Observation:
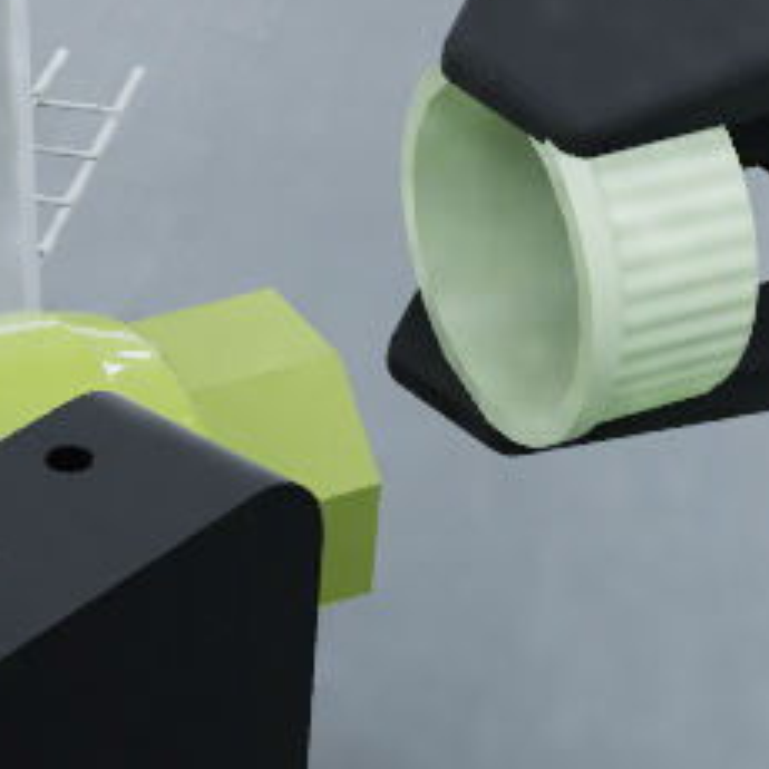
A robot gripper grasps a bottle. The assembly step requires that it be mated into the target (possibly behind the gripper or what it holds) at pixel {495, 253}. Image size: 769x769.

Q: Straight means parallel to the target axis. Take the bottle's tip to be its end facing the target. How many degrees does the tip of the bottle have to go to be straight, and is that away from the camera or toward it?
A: 5°, toward the camera
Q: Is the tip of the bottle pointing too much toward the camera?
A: No
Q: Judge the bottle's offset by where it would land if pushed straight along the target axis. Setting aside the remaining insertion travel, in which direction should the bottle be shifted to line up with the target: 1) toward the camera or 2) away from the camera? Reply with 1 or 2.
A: 1
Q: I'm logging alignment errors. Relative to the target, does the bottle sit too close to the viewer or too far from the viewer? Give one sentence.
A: It sits too far from the viewer.
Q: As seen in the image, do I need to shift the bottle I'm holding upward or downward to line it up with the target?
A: upward
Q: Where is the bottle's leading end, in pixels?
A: [296, 453]
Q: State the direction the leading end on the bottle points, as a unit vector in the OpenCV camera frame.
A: [0.78, -0.22, 0.59]
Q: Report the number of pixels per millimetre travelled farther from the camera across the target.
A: 5.2
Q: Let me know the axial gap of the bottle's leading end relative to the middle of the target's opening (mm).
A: 18.6 mm
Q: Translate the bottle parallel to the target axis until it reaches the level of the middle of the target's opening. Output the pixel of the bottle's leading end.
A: [505, 394]
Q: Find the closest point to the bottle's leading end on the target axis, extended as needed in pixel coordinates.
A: [281, 308]
